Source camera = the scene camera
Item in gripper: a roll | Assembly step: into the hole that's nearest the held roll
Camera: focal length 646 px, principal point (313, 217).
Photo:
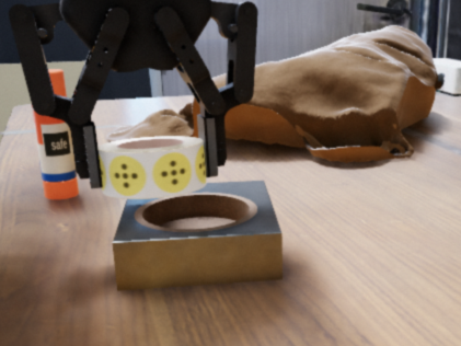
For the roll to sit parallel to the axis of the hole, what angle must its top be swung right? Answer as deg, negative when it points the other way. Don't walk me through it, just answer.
1
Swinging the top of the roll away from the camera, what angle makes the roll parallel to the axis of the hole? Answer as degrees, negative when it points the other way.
-5
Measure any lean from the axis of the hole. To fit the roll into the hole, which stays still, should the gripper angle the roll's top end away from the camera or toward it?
Angle the top end 5 degrees toward the camera.
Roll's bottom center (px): (155, 187)
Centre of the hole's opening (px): (196, 210)
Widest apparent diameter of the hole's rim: 108 px
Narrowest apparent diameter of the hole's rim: 34 px
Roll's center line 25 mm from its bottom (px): (151, 147)
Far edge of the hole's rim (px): (194, 194)
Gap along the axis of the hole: 17.6 mm
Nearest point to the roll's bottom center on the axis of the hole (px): (195, 184)
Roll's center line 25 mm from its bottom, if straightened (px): (152, 148)
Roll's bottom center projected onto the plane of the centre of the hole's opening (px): (157, 214)
